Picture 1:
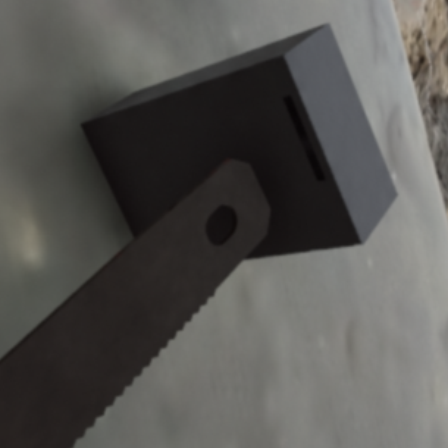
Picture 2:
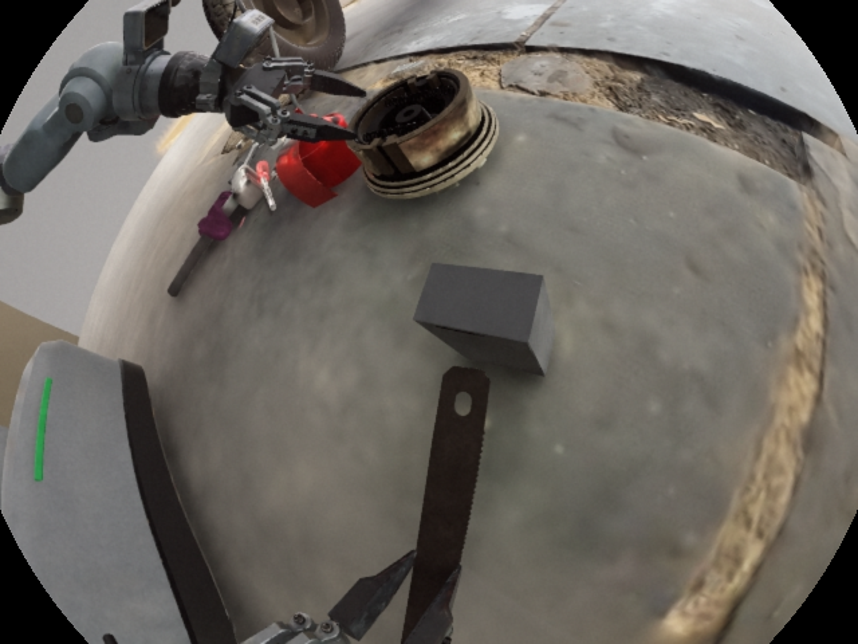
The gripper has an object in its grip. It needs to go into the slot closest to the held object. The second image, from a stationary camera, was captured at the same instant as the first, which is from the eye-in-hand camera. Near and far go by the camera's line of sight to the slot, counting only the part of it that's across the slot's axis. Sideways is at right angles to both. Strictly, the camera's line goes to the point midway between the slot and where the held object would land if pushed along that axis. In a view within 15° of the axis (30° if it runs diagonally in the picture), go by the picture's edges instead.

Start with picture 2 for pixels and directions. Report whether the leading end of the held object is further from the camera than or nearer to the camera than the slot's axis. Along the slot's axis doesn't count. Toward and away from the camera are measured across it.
Further
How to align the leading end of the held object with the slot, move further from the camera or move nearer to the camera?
Nearer
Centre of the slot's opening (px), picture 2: [458, 331]
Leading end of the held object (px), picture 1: [258, 186]
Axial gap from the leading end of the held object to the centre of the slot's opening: 13.8 mm
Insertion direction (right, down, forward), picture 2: [0.31, -0.93, 0.21]
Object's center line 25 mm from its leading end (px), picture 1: [199, 244]
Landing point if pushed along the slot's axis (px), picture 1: [280, 164]
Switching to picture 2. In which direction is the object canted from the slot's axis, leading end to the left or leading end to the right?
Left
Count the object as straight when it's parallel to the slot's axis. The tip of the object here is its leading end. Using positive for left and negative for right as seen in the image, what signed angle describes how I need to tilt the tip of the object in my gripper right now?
-10°
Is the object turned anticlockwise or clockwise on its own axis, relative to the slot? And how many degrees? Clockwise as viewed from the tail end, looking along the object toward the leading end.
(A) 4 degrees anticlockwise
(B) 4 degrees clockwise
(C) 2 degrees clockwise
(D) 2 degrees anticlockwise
B
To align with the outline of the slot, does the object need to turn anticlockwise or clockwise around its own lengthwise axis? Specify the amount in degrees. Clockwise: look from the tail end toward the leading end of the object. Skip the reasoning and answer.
4 degrees anticlockwise
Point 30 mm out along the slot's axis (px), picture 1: [252, 188]
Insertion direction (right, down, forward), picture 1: [0.54, -0.39, 0.74]
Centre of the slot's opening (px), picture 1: [304, 138]
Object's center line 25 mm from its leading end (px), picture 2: [460, 420]
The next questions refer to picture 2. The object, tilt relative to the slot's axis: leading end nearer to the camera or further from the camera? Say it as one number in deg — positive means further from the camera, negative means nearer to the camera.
-8
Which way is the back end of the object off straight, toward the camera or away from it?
Away from the camera, by 8°.
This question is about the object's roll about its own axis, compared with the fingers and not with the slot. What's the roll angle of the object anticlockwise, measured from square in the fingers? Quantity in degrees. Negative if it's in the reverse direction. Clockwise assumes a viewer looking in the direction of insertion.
-3
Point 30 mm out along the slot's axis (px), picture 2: [438, 395]
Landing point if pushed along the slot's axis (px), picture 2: [476, 339]
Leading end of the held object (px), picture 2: [467, 367]
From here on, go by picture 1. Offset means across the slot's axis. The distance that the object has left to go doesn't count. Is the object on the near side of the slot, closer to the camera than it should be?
No
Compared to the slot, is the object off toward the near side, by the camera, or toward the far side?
Toward the far side, 11.3 mm.
